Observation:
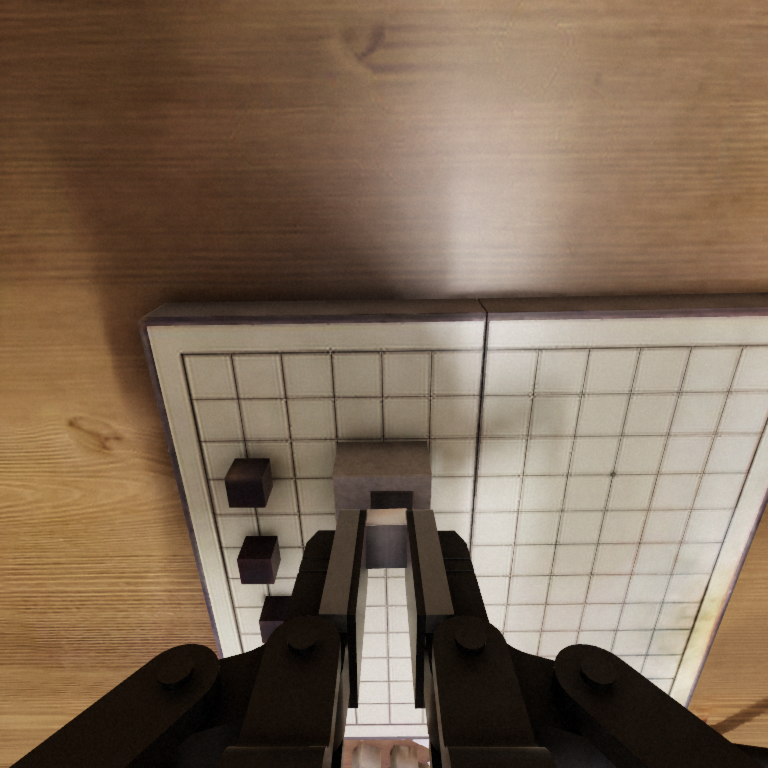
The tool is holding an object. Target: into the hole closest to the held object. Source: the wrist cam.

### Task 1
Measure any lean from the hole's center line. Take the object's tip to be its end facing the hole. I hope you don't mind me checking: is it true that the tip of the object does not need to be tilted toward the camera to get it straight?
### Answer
No

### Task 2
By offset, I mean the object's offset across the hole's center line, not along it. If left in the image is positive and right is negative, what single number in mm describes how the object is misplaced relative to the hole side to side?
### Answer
+2 mm

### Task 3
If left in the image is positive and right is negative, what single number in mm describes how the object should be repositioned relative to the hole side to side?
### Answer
-2 mm
